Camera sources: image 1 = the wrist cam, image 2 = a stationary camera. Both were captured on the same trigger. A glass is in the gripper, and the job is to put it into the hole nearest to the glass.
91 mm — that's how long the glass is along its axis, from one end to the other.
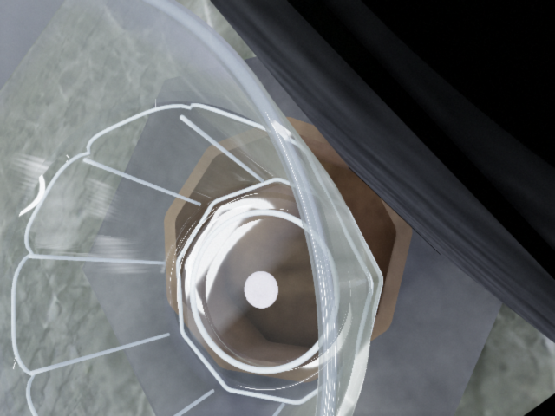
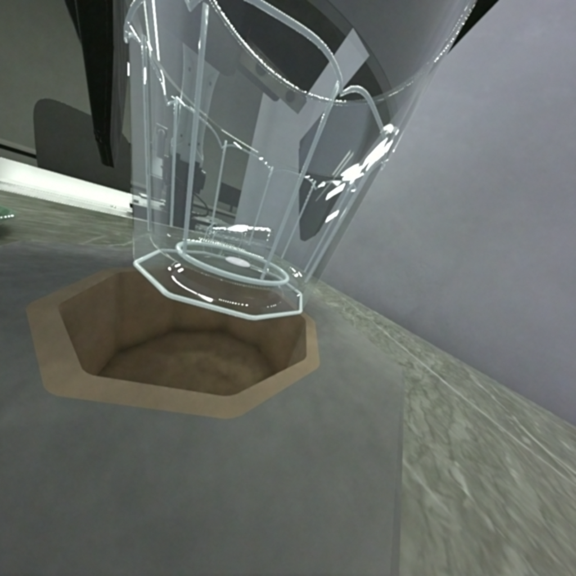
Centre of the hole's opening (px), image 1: [274, 245]
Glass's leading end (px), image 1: [271, 288]
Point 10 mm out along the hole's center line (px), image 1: [263, 242]
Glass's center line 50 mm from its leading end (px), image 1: [174, 300]
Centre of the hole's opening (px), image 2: [216, 305]
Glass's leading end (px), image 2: [233, 279]
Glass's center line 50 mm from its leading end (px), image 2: [270, 146]
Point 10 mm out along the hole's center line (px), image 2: [221, 279]
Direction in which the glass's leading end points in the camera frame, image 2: [-0.34, 0.90, 0.27]
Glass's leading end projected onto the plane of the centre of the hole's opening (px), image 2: [229, 293]
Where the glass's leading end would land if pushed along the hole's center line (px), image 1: [278, 288]
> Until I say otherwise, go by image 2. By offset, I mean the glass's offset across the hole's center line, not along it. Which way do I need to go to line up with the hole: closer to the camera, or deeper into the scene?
Closer to the camera.
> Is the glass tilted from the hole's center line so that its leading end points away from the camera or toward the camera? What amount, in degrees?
Toward, 1 deg
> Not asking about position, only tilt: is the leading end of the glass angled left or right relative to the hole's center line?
Left
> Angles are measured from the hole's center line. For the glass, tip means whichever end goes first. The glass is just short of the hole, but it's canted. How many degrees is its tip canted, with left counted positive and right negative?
+2°
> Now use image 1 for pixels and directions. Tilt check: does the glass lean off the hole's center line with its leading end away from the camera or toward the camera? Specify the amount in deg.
Toward, 1 deg
